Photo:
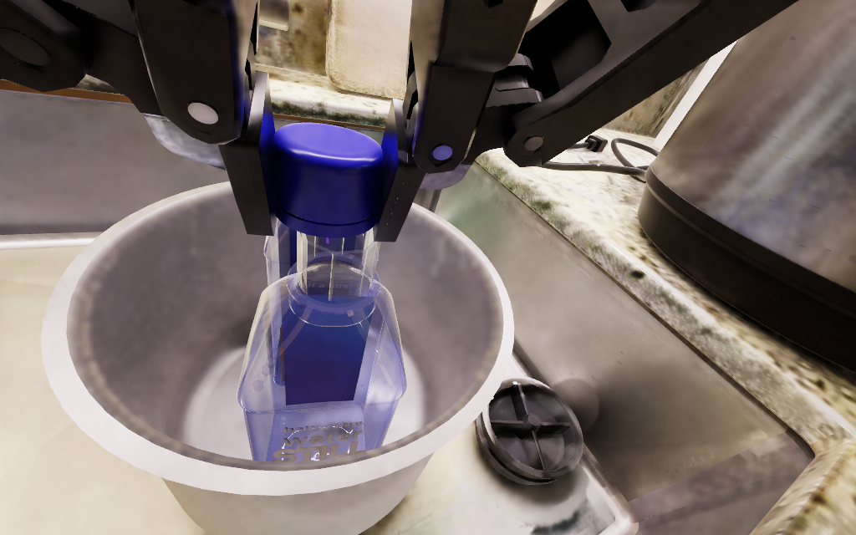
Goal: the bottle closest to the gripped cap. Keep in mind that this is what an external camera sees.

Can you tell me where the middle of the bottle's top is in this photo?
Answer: (340, 229)
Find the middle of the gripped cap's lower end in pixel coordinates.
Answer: (328, 209)
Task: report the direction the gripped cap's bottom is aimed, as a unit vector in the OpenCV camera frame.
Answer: [-0.23, 0.77, 0.59]
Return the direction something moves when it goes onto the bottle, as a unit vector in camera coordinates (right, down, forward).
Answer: [-0.25, 0.76, 0.60]
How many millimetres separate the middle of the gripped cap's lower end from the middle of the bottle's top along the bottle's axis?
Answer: 3.5 mm
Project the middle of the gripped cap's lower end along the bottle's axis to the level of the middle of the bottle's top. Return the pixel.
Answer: (327, 219)
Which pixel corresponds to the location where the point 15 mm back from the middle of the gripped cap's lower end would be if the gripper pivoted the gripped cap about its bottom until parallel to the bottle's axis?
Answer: (331, 164)
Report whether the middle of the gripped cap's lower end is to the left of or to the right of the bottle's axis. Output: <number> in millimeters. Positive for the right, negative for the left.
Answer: -4.3
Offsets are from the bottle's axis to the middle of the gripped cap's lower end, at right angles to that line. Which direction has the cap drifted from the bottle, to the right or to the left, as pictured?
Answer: It has drifted to the left.
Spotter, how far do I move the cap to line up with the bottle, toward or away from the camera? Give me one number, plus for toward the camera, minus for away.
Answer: +5.3 mm
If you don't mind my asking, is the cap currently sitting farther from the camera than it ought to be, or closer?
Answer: farther
